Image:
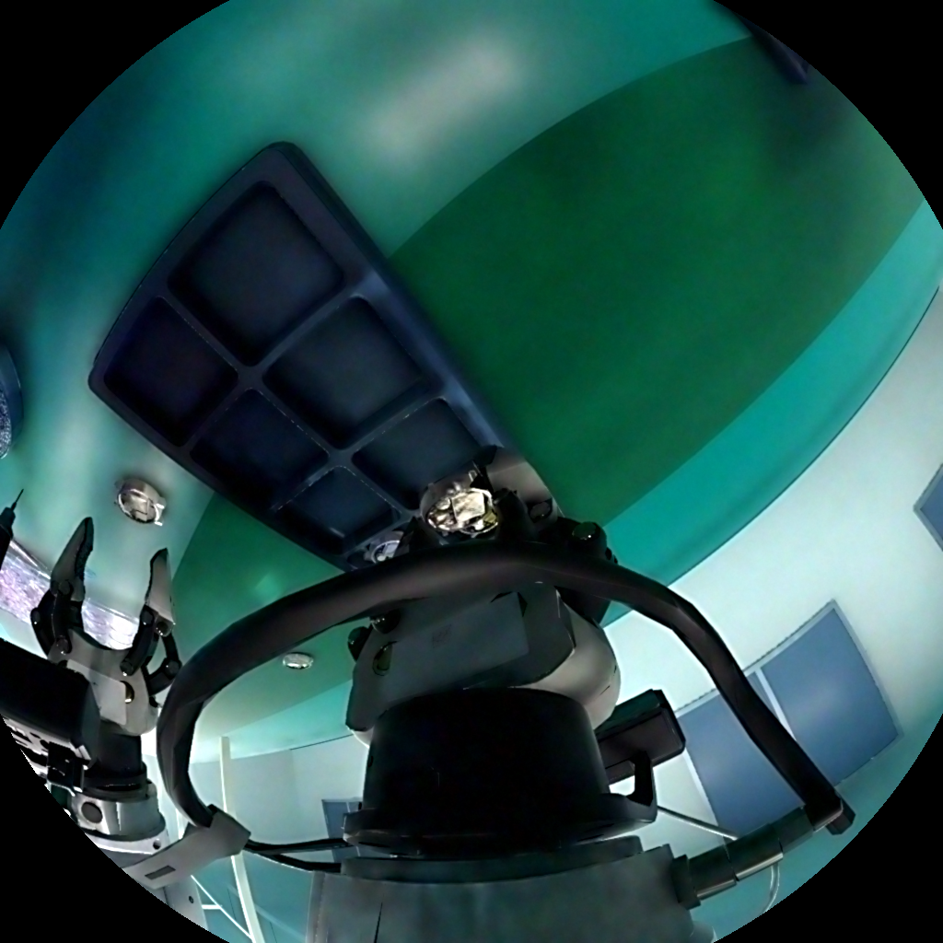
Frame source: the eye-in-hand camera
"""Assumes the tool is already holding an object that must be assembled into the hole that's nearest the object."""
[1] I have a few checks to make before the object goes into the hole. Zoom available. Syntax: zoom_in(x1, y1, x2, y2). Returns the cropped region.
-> zoom_in(290, 290, 610, 610)
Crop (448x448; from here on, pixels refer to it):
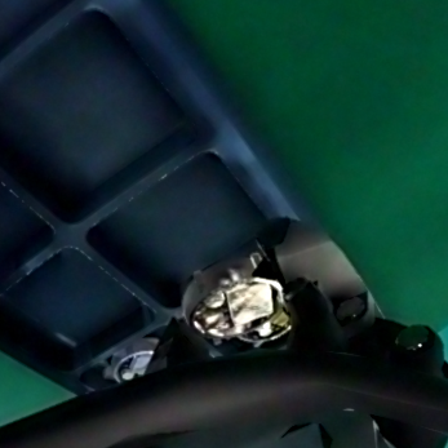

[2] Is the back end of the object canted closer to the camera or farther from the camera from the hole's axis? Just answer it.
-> Farther

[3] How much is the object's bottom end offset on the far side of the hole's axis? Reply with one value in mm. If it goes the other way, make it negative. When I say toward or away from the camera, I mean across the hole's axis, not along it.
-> -1.0

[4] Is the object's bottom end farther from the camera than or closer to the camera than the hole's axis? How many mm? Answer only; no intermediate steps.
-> 1.0 mm closer
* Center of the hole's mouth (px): (187, 239)
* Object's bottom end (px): (230, 289)
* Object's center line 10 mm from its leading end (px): (238, 311)
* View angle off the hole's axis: 41°
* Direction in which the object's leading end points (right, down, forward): [-0.31, -0.74, 0.60]
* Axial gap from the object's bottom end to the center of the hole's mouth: 33.8 mm
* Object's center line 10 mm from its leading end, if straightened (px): (236, 309)
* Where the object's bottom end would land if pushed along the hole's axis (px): (212, 230)
